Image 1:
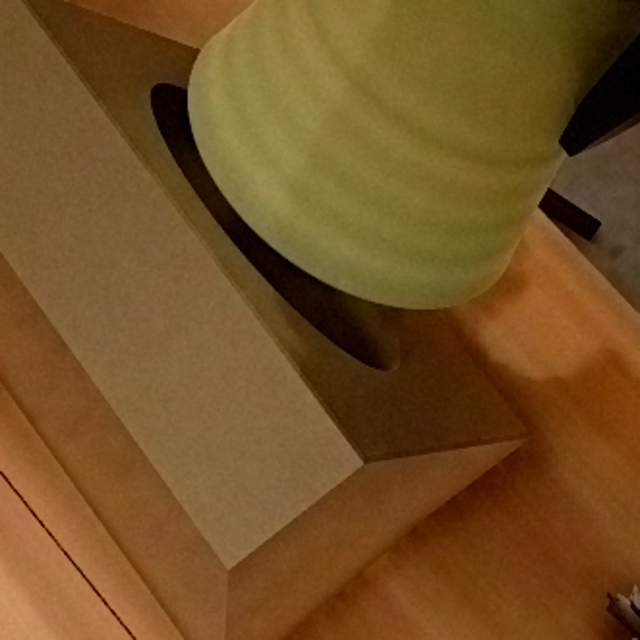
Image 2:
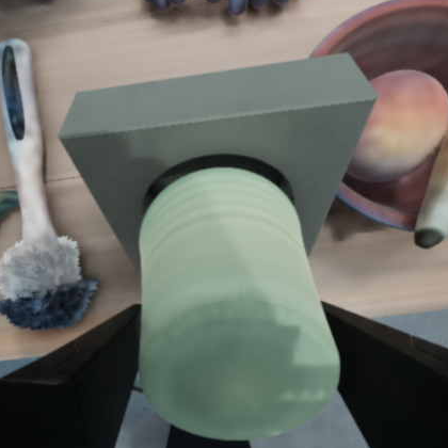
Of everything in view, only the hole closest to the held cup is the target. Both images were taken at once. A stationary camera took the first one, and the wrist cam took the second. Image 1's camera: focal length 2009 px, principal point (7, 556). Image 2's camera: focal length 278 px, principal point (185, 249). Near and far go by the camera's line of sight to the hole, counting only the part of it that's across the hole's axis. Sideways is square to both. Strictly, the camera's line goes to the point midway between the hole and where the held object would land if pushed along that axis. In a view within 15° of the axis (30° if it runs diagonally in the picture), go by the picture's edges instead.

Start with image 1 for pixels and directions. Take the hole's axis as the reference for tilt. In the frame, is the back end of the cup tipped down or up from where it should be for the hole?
up

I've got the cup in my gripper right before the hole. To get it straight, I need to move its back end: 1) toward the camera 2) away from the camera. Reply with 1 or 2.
2

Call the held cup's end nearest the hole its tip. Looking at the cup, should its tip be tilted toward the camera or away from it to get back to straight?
toward
